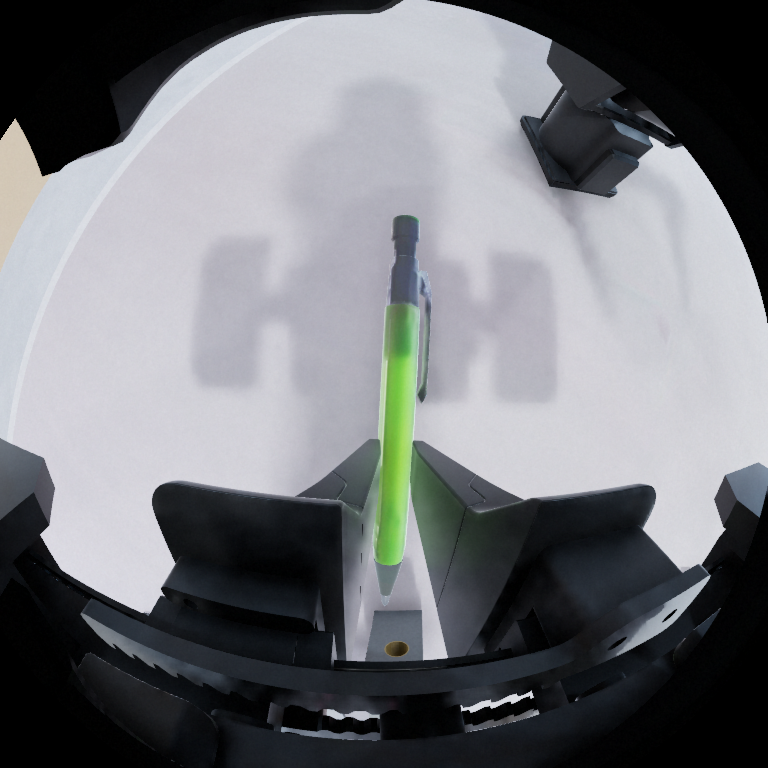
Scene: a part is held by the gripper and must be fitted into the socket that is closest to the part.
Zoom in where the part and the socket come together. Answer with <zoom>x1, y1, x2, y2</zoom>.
<zoom>280, 520, 460, 700</zoom>
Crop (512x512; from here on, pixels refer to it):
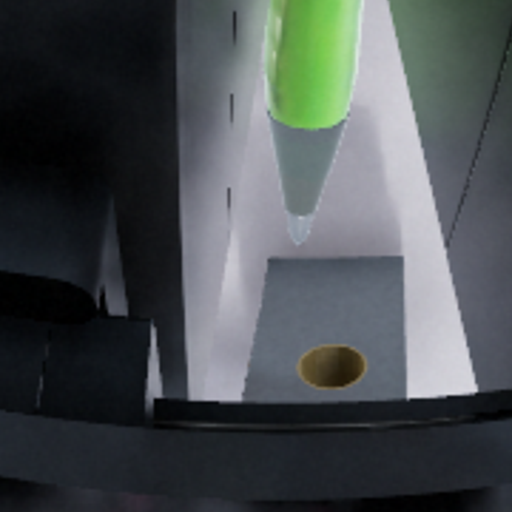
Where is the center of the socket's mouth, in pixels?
(332, 366)
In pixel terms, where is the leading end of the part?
(297, 246)
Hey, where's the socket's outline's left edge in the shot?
(299, 368)
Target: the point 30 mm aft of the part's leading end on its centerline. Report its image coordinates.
(309, 84)
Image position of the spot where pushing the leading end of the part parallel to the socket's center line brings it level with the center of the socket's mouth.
(309, 380)
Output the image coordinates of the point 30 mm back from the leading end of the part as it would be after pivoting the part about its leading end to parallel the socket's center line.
(284, 81)
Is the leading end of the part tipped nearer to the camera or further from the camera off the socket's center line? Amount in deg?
further, 2°
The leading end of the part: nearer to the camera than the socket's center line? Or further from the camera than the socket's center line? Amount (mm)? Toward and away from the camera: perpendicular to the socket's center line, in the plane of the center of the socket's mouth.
nearer, 3 mm
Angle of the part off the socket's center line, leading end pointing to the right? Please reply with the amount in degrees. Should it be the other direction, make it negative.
-6
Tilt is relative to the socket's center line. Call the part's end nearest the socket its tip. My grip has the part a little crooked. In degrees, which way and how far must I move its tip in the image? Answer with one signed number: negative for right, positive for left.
-6°
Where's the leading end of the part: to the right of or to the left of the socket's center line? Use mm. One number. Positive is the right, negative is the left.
-4
